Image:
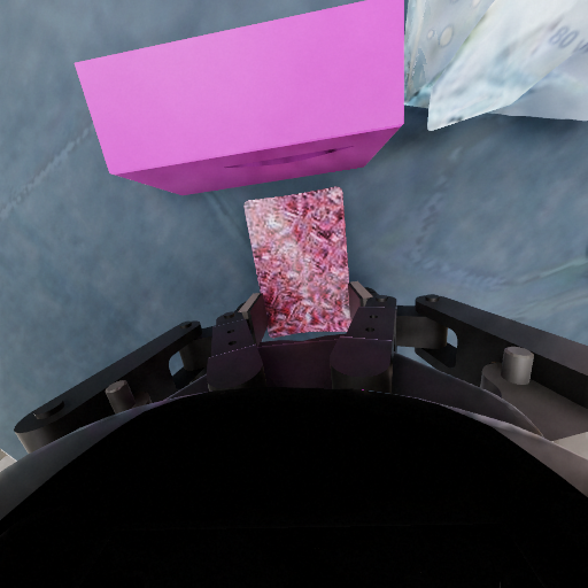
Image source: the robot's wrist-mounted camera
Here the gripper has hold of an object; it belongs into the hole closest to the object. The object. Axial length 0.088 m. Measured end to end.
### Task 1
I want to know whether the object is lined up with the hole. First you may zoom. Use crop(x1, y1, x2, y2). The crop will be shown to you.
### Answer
crop(120, 130, 410, 420)
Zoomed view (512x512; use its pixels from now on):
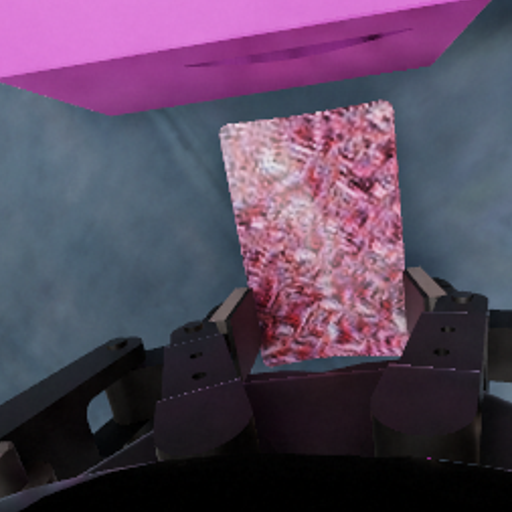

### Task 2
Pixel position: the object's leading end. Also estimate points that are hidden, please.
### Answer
(303, 113)

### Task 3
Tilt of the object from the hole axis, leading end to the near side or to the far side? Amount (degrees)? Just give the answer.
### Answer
near side, 1°

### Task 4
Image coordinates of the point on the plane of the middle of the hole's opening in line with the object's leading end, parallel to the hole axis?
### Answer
(298, 75)

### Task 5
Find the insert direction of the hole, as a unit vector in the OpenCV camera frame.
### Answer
[-0.13, -0.96, -0.26]

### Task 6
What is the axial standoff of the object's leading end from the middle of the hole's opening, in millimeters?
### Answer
11 mm

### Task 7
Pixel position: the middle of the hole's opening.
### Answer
(297, 53)

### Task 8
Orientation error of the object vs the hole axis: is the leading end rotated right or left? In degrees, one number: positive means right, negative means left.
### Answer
-1

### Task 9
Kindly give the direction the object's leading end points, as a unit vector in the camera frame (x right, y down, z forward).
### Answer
[-0.14, -0.95, -0.28]

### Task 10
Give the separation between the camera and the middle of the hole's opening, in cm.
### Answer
11.7 cm

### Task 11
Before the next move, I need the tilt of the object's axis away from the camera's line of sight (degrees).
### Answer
82°

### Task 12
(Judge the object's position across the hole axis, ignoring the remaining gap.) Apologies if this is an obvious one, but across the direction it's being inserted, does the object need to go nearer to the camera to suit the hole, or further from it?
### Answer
nearer

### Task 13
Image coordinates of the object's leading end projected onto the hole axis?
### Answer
(303, 98)
